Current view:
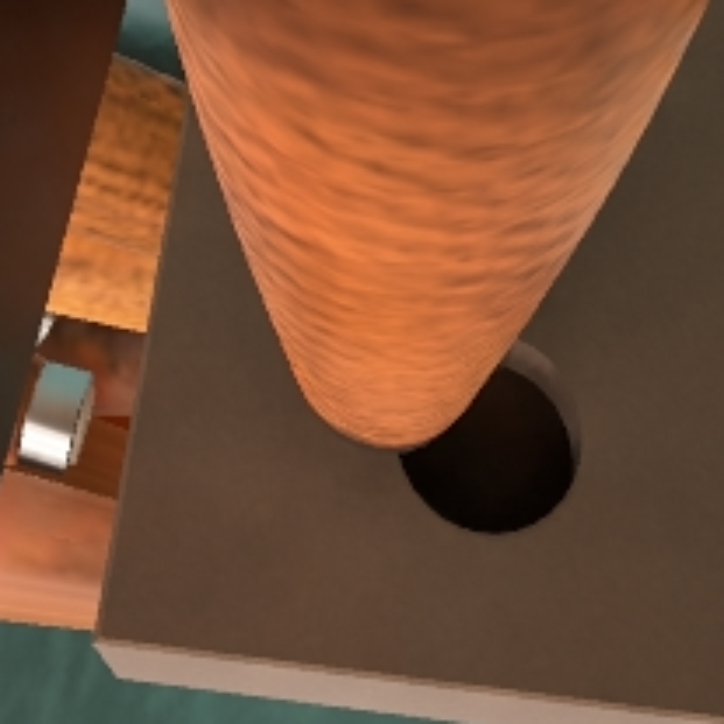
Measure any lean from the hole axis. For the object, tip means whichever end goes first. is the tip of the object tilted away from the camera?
yes

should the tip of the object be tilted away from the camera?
no

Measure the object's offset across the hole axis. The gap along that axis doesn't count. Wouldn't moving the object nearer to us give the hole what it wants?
Yes

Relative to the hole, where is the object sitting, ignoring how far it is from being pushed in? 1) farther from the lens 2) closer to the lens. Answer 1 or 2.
1

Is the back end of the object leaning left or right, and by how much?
Right, 2°

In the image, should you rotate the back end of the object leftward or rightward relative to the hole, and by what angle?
Leftward, 2°

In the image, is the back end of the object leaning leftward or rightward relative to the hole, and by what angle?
Rightward, 2°

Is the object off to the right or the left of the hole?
It's off to the left.

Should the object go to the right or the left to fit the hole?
It should go to the right.

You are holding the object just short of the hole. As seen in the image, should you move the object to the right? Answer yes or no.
Yes
